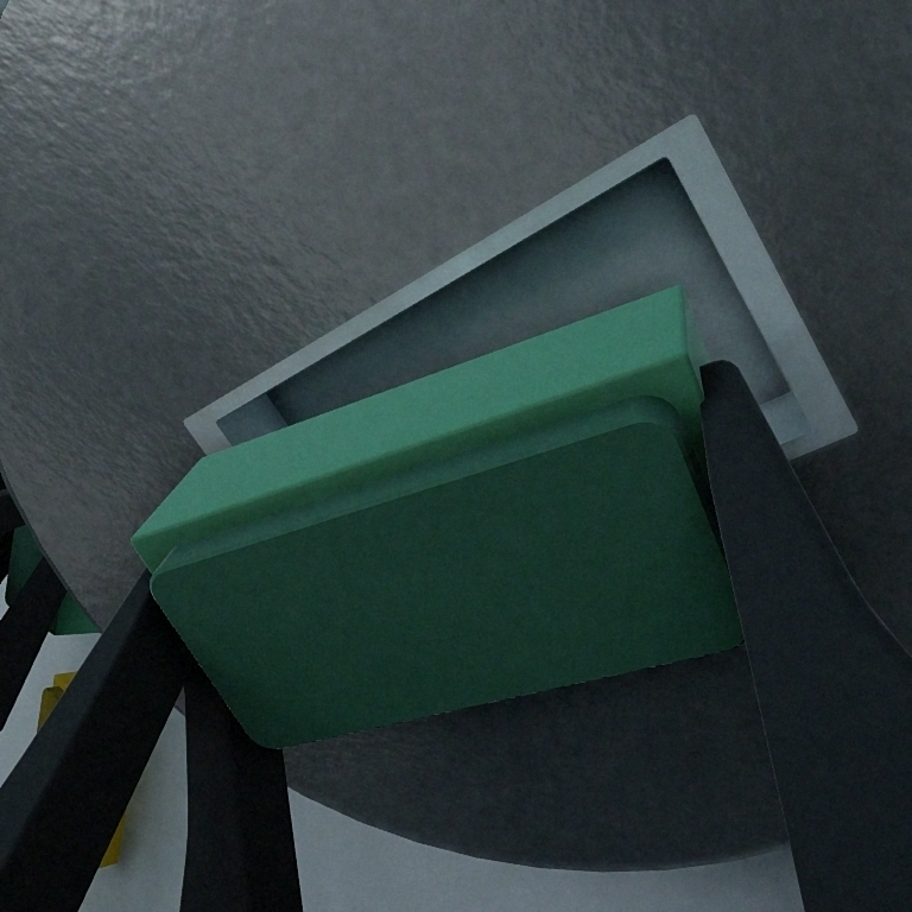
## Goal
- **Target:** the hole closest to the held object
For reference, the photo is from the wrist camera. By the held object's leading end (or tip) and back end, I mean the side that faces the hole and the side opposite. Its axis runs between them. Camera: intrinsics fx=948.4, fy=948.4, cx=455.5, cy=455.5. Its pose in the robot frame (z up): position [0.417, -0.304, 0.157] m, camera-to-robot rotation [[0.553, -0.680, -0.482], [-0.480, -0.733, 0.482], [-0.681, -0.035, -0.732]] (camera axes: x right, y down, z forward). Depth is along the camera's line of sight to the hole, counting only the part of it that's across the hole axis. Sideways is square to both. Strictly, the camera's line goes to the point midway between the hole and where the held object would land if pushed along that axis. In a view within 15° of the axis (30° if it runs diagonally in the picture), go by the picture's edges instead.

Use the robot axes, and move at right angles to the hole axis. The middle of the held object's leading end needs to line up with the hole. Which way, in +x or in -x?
+x
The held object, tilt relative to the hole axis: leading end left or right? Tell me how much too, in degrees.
4 deg left
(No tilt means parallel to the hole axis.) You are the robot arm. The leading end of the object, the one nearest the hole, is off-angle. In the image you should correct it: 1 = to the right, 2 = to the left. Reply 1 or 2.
1
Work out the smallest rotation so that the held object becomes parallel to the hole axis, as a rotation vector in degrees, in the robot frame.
[-4, 0, 0]
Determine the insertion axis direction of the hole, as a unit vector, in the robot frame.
[0.00, 0.62, -0.79]
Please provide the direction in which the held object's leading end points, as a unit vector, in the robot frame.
[0.01, 0.67, -0.74]
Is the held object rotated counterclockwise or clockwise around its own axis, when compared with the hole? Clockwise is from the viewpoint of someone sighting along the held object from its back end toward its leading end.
clockwise
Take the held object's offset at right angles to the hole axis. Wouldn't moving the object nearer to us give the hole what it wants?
Yes
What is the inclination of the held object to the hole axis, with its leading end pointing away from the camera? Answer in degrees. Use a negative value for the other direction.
-1
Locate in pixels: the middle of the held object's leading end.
(471, 490)
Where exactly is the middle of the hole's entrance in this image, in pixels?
(489, 425)
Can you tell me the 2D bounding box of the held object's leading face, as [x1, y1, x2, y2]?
[199, 282, 770, 645]
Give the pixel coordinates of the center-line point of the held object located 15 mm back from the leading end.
(448, 559)
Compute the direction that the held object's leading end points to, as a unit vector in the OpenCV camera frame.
[0.18, -0.47, 0.86]
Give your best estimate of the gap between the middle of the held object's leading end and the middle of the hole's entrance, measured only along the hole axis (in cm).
0.63
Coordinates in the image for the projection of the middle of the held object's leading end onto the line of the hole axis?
(478, 446)
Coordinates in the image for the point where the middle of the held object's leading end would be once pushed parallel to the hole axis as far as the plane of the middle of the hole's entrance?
(482, 468)
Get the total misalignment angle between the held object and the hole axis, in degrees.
4
